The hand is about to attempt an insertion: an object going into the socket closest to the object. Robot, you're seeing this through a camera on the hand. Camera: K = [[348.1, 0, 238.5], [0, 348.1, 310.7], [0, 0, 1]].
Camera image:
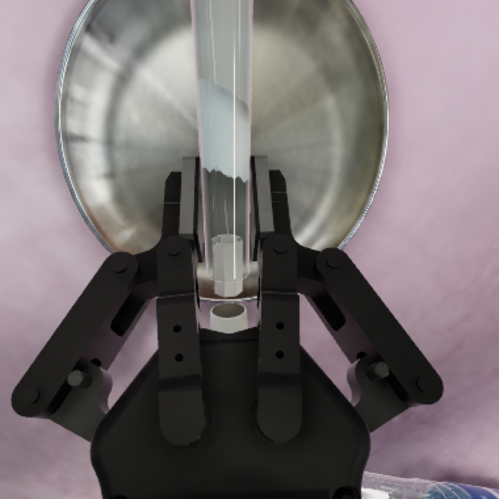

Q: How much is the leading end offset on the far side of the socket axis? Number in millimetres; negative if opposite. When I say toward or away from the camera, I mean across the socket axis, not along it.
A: 6.8
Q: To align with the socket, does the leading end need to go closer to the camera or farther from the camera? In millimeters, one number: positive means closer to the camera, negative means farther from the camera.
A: 6.8
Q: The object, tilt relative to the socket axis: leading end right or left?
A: left
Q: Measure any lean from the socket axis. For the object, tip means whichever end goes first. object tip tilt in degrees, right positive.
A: -2
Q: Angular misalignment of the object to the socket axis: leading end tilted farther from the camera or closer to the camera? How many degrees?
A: farther, 5 degrees
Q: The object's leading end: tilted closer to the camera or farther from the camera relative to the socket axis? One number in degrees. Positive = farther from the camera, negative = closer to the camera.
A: 5
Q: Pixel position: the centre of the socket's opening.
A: [228, 309]
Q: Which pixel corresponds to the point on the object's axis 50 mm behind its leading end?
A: [225, 185]
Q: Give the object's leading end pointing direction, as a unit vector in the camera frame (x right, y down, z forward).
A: [0.00, 0.84, 0.54]
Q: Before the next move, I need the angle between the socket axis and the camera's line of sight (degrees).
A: 63 degrees
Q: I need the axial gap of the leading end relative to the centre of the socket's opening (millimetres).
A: 7.7 mm
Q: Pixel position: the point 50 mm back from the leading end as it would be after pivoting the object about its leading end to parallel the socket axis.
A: [222, 183]
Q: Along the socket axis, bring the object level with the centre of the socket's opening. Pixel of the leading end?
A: [228, 303]
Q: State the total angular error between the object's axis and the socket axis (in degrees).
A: 6 degrees
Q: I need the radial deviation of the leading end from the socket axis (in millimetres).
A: 6.8 mm
